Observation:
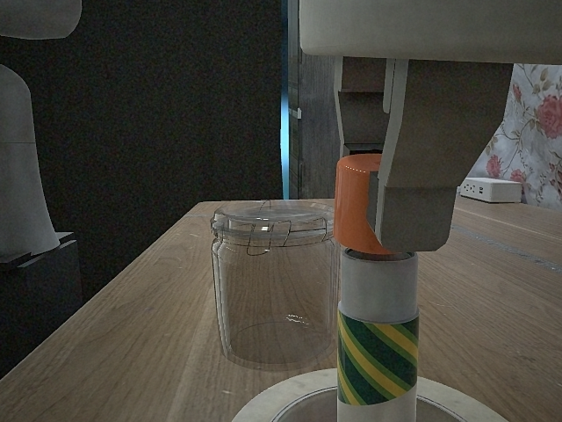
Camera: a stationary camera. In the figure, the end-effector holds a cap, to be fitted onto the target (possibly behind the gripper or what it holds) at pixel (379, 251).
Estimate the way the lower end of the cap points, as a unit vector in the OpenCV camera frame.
[-0.01, 0.93, 0.35]
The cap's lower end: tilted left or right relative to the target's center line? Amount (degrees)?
4° left
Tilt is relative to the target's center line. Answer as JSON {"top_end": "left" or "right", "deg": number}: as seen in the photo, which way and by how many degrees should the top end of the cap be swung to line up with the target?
{"top_end": "left", "deg": 4}
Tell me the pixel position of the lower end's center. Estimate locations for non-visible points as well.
x=374, y=235
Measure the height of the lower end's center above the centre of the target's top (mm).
5.2
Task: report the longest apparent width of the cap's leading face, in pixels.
84
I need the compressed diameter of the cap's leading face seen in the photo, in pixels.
33
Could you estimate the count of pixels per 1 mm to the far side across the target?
0.8
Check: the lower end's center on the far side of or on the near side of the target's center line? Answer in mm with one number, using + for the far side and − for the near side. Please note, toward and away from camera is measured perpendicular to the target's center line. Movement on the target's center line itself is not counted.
0.0
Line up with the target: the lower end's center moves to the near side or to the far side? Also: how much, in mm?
0.0 mm
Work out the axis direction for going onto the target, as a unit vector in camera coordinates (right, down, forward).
[0.02, 0.99, 0.15]
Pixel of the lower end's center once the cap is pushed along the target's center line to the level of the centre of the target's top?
x=373, y=251
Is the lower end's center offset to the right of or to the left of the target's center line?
left
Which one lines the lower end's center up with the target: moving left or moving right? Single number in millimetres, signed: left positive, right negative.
-1.7
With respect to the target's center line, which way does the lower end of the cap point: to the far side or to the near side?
far side
